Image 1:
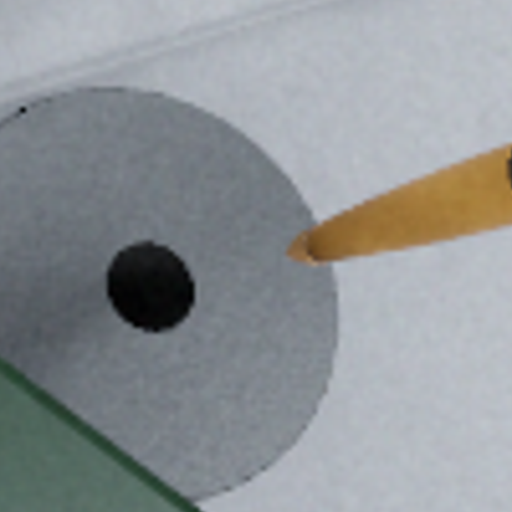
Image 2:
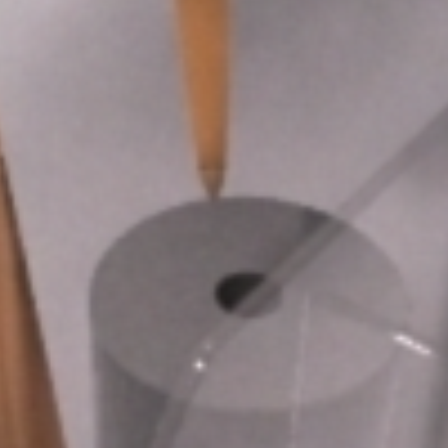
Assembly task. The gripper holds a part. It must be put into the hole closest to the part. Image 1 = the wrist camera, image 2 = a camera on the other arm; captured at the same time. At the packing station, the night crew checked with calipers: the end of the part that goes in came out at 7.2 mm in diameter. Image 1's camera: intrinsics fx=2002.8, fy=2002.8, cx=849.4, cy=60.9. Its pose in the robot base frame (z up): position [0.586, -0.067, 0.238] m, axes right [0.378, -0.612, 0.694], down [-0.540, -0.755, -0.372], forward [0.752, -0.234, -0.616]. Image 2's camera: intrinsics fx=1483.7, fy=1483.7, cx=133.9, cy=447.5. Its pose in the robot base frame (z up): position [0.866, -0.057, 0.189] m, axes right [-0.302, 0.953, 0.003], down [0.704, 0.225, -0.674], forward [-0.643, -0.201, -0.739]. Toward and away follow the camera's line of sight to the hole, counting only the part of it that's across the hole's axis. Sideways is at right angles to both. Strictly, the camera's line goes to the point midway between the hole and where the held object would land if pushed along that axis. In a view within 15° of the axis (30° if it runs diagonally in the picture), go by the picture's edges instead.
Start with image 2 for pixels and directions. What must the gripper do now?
Swing the part's tail end 6 degrees right and 6 degrees toward the camera, pivoting on its leading end. Move the part 6 mm right and 2 mm away from the camera. Then slide it straight in.
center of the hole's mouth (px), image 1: (151, 287)
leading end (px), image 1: (285, 254)
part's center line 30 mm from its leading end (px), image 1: (460, 200)
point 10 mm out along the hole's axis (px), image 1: (196, 258)
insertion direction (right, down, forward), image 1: [-0.69, 0.37, 0.62]
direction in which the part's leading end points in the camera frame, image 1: [-0.73, 0.23, 0.64]
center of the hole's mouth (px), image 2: (248, 294)
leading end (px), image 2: (214, 203)
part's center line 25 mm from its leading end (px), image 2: (203, 31)
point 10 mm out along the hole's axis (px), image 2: (253, 241)
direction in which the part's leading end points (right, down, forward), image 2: [0.09, 0.75, 0.65]
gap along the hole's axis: 18 mm
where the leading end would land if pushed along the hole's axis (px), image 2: (208, 300)
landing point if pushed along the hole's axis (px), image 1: (201, 305)

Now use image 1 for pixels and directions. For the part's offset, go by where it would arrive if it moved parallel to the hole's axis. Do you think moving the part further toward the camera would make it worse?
No

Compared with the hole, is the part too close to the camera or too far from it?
Too far
